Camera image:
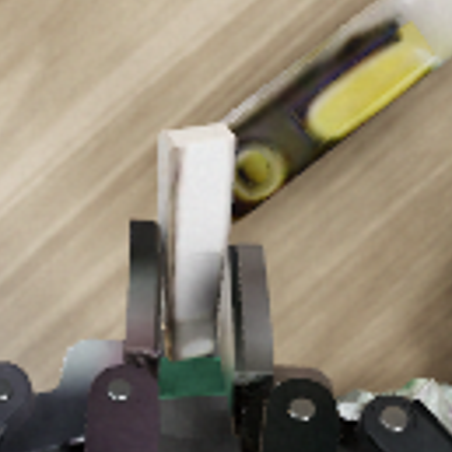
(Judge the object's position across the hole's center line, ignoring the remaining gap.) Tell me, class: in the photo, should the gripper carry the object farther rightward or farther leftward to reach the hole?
It should carry it farther rightward.
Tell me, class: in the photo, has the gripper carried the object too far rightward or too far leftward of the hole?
It has carried it too far leftward.
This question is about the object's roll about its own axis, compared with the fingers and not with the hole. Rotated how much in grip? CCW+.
+20.7°
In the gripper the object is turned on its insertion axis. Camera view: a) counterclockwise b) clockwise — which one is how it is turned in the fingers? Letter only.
a
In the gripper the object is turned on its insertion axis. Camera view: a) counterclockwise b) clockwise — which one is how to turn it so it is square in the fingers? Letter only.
b
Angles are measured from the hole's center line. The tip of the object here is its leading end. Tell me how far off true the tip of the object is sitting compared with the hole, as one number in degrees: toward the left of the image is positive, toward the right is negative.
2.2°
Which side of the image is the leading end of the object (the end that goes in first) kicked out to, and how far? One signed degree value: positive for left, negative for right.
2.2°
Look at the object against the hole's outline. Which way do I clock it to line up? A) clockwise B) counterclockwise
A
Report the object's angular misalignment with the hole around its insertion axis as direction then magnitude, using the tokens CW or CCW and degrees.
CCW 18.1
